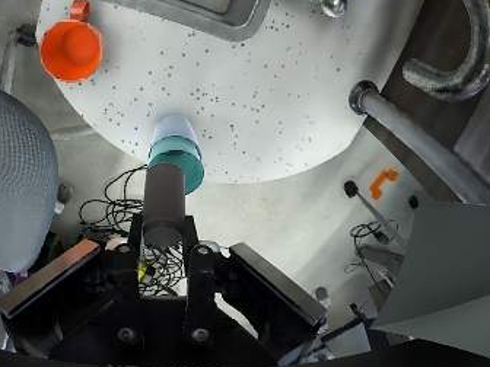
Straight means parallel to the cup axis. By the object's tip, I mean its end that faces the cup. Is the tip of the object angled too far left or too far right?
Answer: Too far right
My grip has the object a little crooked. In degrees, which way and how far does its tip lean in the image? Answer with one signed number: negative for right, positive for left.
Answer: -2°
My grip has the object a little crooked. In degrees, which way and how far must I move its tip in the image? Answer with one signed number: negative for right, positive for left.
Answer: 2°
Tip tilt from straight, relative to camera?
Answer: 13° toward the camera.
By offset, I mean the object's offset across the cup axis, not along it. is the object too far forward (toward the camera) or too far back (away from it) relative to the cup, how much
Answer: too far forward, 19.6 mm
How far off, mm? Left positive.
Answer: 7.4 mm
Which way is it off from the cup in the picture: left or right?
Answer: Left
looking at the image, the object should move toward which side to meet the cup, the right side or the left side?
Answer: the right side
